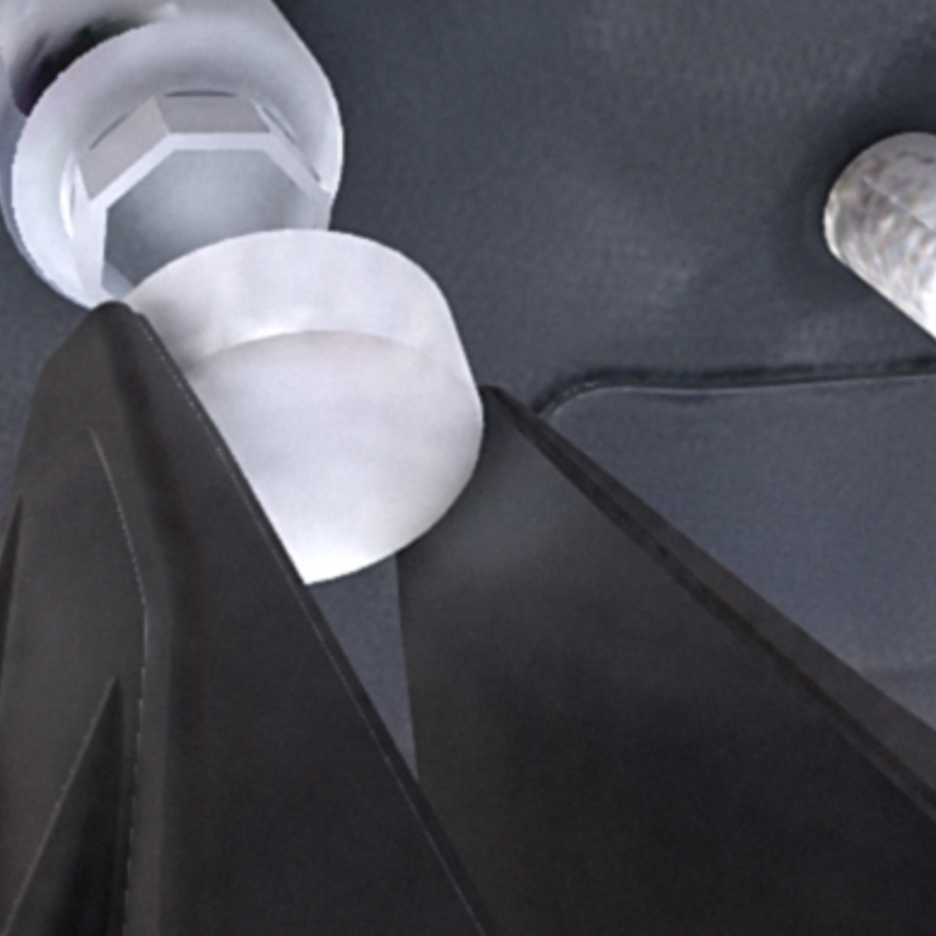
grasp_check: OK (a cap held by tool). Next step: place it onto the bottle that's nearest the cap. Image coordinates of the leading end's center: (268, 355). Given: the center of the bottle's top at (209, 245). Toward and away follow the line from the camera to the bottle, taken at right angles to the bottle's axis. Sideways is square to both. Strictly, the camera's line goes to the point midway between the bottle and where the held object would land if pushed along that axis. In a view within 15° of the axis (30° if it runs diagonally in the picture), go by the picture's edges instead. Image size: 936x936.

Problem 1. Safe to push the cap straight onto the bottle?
No. Swing the cap's tail end 9 degrees to the right and 10 degrees toward the viewer, pivoting on its leading end. Then slide it straight on.

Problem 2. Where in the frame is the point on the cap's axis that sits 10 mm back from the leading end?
(291, 460)

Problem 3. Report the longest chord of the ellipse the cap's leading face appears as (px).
368 px

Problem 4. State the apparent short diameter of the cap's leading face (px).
255 px

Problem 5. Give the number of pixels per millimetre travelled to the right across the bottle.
12.0

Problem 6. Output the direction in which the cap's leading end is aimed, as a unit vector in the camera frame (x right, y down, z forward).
[-0.13, -0.62, 0.77]

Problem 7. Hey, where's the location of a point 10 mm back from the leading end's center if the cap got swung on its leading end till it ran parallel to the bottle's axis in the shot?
(305, 435)

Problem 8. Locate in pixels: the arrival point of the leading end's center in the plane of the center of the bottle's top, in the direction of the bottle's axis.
(211, 234)

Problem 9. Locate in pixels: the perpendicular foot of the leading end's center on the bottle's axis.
(264, 366)
